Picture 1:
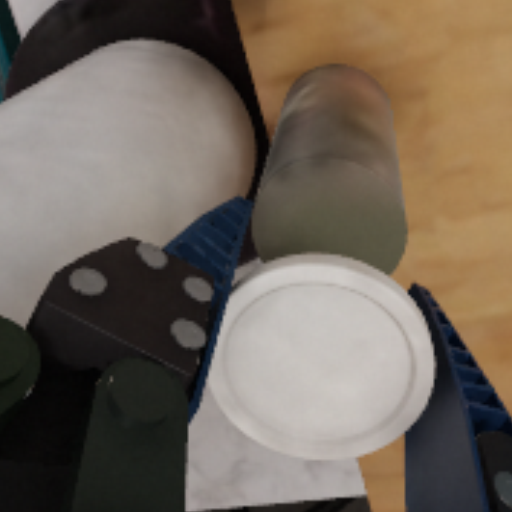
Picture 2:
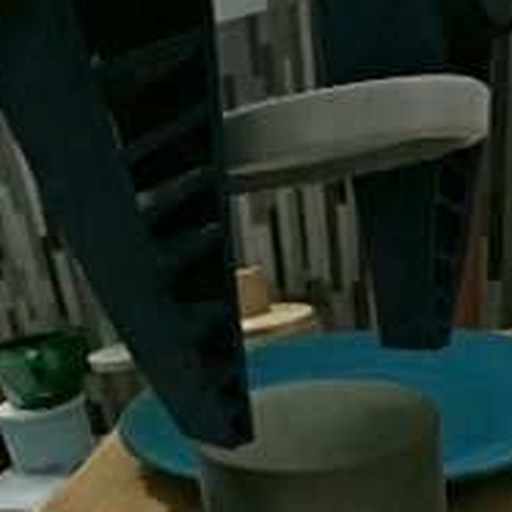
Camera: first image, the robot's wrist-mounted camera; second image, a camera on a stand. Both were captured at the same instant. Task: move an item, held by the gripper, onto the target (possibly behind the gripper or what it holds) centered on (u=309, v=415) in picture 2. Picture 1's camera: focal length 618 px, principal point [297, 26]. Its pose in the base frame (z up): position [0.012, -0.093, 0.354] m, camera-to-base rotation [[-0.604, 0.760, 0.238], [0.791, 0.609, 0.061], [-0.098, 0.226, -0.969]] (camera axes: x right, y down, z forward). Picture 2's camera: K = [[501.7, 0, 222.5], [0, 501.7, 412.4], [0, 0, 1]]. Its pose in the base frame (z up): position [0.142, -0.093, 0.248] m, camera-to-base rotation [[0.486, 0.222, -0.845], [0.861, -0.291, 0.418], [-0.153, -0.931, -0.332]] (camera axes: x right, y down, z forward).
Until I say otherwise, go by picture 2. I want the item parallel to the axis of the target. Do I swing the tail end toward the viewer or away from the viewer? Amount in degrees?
Toward, 0.7°
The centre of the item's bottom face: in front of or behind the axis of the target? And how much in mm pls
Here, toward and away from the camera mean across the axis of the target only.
In front, 1 mm
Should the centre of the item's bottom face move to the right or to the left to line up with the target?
Left
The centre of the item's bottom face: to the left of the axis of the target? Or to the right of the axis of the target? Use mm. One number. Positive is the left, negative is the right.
-4
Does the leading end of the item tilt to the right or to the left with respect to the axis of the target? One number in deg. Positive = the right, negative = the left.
-0.1
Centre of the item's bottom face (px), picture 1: [319, 348]
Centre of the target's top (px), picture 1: [328, 231]
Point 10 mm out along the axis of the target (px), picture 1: [326, 255]
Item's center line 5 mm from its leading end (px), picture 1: [317, 368]
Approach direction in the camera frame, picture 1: [0.10, -0.23, 0.97]
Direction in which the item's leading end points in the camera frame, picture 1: [0.09, -0.22, 0.97]
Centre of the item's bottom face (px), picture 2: [311, 172]
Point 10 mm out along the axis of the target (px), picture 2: [303, 354]
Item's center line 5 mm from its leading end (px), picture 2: [308, 131]
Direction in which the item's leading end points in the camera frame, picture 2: [0.15, 0.94, 0.32]
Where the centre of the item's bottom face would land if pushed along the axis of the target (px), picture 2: [332, 415]
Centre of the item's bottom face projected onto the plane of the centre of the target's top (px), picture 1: [328, 244]
